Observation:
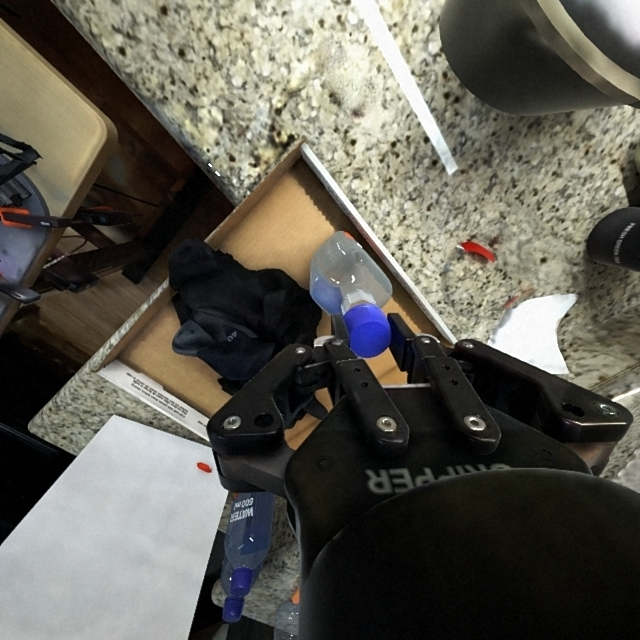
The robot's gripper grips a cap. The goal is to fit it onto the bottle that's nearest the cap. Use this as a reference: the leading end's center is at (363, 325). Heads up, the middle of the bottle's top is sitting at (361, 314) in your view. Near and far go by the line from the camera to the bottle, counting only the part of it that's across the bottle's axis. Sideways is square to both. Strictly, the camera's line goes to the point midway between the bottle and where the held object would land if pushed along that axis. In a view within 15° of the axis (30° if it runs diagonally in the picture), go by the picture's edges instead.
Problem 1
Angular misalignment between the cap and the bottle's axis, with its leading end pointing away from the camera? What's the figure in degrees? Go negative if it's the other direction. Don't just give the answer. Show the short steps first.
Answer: Leading end at (363, 325)
20 mm back along its center line: (369, 339)
If it were straight, that would be at (369, 339)
The difference has a component of 0.6 px closer to the camera
At about 1.41 px/mm, that's 0.6 / 1.41 = 0.4 mm
Its back end leans asin(0.4 / 20) = 1° that way, so its leading end points farther from the camera
So: +1
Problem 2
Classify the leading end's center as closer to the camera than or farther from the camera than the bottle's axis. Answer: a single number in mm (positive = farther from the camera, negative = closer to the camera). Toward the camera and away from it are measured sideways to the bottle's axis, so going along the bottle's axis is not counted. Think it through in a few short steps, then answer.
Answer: Leading end at (363, 325), bottle at (361, 314)
Gap along the axis ≈ 10.6 mm
Pushed straight on, it lands at (360, 318)
Its miss has a component of 3.2 px farther from the camera
Scale that way ≈ 1.25 px/mm
Offset = 3.2 / 1.25 = 2.6 mm
So: +2.6
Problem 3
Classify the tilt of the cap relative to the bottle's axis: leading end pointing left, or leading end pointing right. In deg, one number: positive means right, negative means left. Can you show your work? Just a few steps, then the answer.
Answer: Leading end at (363, 325)
20 mm back along its center line: (369, 339)
If it were straight, that would be at (369, 339)
The difference has a component of 0.6 px right
At about 1.66 px/mm, that's 0.6 / 1.66 = 0.4 mm
Its back end leans asin(0.4 / 20) = 1° that way, so its leading end points left
So: -1
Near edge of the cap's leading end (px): (354, 305)
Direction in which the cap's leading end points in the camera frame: [-0.04, -0.40, 0.91]
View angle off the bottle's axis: 26°
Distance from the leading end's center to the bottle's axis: 3.1 mm
